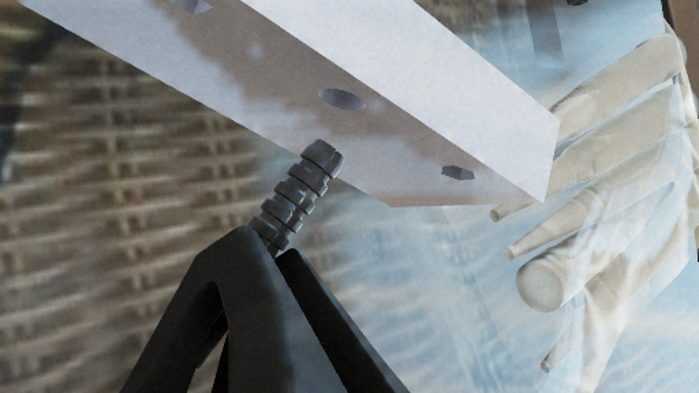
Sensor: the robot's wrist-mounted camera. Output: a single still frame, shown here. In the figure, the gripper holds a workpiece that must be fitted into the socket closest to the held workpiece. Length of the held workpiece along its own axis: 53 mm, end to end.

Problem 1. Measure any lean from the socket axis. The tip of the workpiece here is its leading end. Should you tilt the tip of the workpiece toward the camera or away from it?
away

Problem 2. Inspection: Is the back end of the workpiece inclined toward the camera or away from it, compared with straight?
The back end is inclined 7.8° away from the camera.

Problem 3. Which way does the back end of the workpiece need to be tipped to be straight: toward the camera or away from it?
The back end needs to be tipped toward the camera.

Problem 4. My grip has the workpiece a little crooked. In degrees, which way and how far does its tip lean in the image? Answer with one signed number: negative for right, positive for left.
-20.0°

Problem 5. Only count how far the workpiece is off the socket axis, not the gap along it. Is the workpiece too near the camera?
No
